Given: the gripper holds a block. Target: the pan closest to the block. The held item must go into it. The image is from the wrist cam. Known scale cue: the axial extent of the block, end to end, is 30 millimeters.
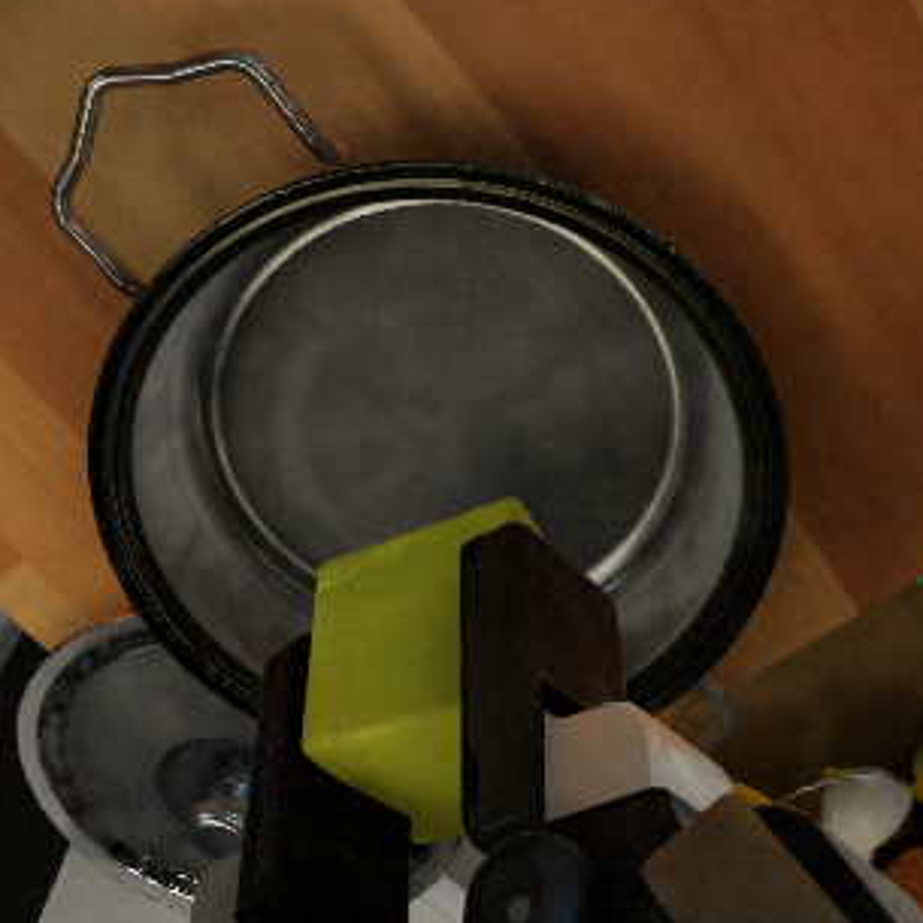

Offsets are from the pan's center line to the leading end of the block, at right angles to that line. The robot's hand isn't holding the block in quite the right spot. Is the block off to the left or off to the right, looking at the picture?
It's off to the right.
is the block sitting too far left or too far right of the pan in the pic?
too far right
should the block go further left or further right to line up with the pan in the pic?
further left
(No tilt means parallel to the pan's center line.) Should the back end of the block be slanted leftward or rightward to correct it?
It should be slanted leftward.
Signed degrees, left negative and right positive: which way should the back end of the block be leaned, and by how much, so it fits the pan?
-5°
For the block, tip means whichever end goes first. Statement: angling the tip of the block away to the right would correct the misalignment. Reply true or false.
true
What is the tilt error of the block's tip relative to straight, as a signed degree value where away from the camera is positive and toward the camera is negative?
-14°
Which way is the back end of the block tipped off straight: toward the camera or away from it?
The back end is tipped away from the camera.
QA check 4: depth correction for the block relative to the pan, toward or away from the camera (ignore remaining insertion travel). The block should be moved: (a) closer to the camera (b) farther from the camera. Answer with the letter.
a
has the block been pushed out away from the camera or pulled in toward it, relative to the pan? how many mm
pushed out away from the camera, 5.9 mm
